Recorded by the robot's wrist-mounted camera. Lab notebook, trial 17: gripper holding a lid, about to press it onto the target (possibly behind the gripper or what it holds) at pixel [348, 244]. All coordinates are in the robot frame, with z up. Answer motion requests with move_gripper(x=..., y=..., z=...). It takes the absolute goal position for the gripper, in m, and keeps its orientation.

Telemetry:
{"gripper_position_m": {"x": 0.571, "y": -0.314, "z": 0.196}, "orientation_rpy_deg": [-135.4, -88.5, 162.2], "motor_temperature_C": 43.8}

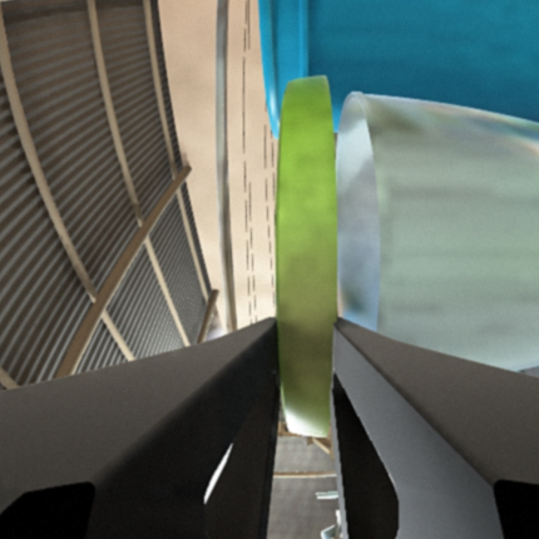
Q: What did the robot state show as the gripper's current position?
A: {"x": 0.571, "y": -0.314, "z": 0.196}
